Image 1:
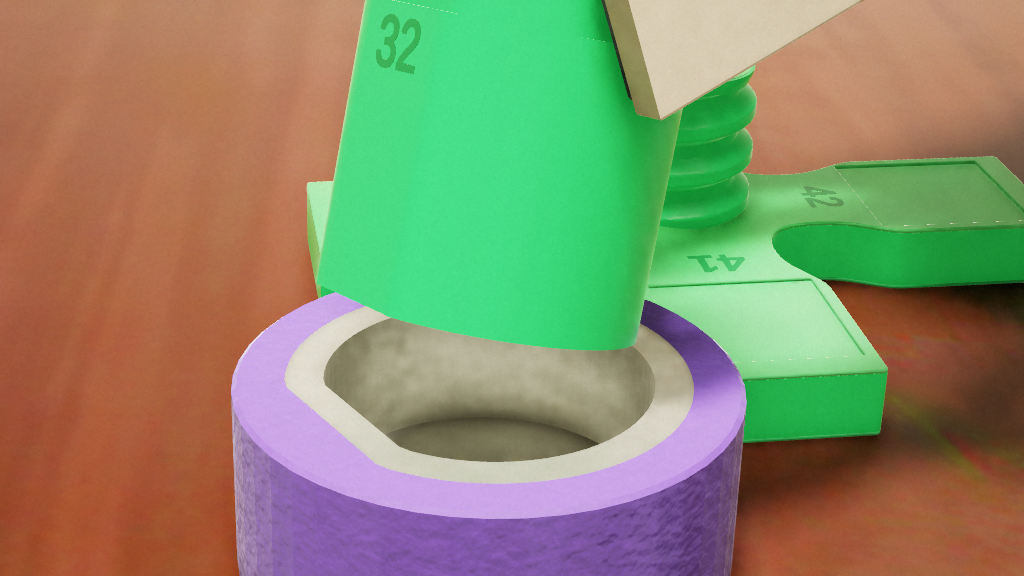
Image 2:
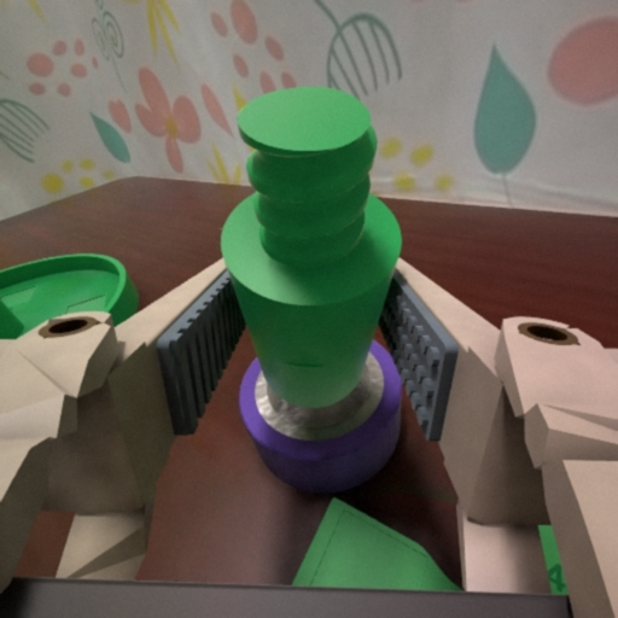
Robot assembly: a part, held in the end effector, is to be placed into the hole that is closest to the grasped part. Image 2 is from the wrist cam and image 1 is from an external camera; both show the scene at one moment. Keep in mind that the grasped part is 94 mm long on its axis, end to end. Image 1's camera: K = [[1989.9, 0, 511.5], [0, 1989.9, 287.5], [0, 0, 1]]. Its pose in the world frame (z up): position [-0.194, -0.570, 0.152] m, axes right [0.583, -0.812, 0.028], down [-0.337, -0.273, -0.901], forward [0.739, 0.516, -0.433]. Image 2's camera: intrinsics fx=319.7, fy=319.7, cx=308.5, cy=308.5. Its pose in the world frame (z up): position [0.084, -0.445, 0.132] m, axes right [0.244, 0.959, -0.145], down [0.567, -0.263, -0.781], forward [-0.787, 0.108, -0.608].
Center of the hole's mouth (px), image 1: (489, 377)
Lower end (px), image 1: (476, 309)
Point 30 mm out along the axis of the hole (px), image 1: (495, 167)
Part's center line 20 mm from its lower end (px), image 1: (505, 157)
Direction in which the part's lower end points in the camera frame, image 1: [-0.19, 0.97, 0.14]
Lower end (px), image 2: (312, 356)
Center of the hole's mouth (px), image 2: (317, 380)
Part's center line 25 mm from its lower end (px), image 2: (312, 324)
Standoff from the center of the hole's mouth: 11.3 mm
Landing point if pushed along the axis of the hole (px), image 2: (316, 374)
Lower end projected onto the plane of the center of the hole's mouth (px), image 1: (474, 386)

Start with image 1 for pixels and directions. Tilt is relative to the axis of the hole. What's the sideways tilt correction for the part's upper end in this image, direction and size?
Left, 9°

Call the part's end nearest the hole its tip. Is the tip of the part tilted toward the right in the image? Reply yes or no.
no

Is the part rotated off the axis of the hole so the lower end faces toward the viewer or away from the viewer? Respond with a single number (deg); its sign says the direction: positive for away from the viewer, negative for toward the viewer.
-17

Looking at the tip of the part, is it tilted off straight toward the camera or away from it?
Toward

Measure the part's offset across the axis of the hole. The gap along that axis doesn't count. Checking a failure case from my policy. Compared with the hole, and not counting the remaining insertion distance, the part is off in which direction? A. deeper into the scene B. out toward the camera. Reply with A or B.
B

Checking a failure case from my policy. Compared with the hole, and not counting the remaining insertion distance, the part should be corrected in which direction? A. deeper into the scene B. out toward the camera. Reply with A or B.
A

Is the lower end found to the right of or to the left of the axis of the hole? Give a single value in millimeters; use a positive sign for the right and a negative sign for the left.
-1.9

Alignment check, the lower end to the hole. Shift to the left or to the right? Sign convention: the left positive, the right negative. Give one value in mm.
-1.9
